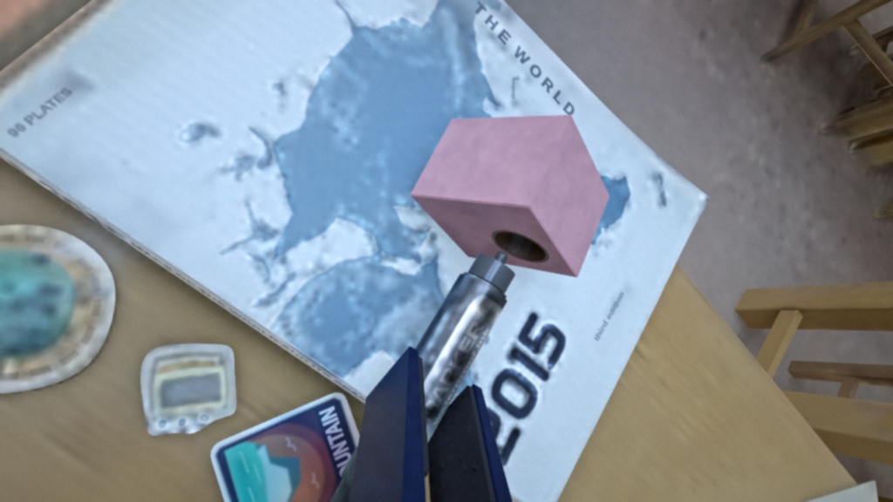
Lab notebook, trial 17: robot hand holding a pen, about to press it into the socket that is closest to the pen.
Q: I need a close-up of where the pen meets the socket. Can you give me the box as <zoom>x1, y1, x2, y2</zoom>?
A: <zoom>380, 130, 650, 400</zoom>
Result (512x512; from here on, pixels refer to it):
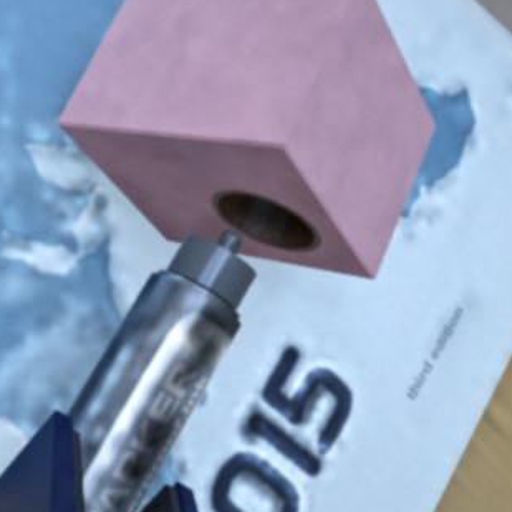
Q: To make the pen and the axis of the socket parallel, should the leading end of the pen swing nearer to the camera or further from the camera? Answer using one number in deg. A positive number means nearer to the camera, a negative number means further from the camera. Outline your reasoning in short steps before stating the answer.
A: If it were straight, the pen would be seen about 69° from end-on
It's seen about 77° from end-on
Its rear end leans 77 - 69 = 8° further from the camera, so its leading end points nearer to the camera
Final answer: -8
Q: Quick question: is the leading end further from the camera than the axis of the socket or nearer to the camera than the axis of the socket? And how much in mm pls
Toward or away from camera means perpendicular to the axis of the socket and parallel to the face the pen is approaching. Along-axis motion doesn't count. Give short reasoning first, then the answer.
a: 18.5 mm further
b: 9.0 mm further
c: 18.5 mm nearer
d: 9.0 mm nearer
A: Leading end at [235, 230], socket at [265, 221]
Gap along the axis ≈ 8.0 mm
Pushed straight in, it lands at [251, 197]
Its miss has a component of 16.8 px nearer to the camera
Scale that way ≈ 1.87 px/mm
Offset = 16.8 / 1.87 = 9.0 mm
Final answer: d
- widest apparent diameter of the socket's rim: 104 px
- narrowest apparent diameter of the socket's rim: 39 px
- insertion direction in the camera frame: [0.42, -0.85, 0.31]
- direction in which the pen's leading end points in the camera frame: [0.51, -0.84, 0.17]
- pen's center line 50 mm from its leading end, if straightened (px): [129, 462]
